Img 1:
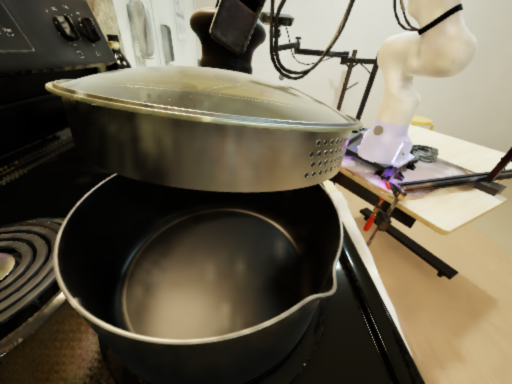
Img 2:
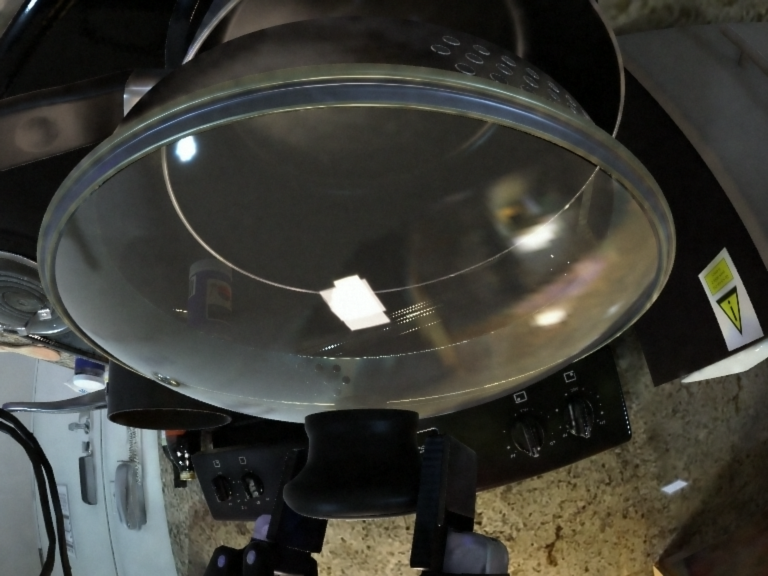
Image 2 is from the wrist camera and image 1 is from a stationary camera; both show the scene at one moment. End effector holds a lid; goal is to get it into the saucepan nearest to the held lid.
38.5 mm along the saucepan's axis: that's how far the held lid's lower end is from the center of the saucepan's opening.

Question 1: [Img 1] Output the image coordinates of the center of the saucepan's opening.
[215, 199]

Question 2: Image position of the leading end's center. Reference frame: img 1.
[222, 139]

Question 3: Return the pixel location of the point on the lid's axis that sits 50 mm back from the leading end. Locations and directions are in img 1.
[226, 73]

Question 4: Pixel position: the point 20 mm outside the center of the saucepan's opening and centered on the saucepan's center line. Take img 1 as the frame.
[214, 178]

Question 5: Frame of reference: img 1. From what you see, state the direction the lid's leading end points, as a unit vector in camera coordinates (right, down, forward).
[-0.13, 0.89, 0.44]

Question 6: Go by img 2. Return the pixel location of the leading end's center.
[356, 280]

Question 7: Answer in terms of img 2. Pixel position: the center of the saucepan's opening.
[417, 177]

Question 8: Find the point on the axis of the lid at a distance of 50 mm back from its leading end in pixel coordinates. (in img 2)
[361, 412]

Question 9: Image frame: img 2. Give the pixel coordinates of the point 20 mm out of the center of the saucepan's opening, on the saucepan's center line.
[431, 212]

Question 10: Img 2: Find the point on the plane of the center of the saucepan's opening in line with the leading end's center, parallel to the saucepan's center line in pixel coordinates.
[341, 205]

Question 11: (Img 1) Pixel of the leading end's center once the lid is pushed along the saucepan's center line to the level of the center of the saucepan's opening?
[223, 178]

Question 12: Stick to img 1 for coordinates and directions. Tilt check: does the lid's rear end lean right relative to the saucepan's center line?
Yes

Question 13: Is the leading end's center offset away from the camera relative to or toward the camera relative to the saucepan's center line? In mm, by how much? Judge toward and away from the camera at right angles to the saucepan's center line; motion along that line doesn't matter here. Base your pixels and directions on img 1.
Away, 34.2 mm

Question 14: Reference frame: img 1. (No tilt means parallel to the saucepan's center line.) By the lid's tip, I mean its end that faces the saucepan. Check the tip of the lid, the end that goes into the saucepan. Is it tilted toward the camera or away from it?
Toward the camera

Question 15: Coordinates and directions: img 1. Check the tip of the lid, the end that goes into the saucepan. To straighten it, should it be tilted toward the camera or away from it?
Away from it
